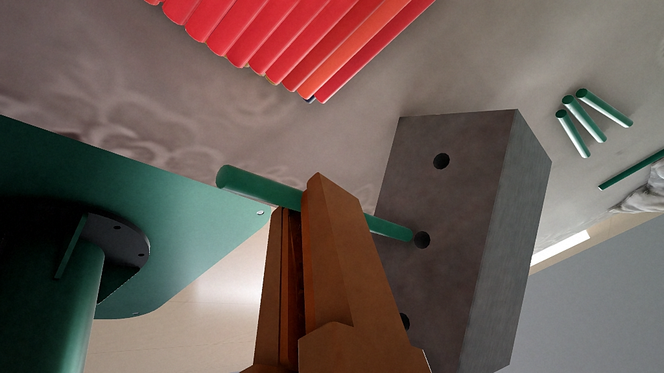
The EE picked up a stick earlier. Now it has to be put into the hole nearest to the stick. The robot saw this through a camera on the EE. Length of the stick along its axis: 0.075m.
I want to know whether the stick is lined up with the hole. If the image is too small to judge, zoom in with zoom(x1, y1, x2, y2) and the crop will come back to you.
zoom(340, 190, 440, 290)
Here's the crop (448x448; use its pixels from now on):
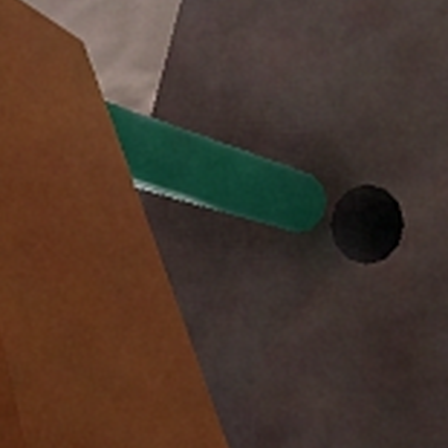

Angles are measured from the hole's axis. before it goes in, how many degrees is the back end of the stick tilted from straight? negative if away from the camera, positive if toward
+3.8°

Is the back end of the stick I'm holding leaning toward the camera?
Yes.

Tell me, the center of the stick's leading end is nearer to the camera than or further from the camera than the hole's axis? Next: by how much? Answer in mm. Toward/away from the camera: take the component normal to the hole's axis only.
further, 6 mm

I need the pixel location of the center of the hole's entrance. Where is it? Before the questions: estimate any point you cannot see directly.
[366, 224]

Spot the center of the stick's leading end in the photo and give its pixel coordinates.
[300, 202]

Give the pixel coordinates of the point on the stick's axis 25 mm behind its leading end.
[132, 149]

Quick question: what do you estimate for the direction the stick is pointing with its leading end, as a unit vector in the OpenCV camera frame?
[0.65, 0.27, 0.71]

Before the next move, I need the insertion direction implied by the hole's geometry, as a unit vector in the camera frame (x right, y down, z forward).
[0.70, 0.25, 0.67]

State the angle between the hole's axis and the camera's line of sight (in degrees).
29.0°

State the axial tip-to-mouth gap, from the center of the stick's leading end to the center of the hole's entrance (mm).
1 mm

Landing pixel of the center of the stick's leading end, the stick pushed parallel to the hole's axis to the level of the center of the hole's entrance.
[303, 203]
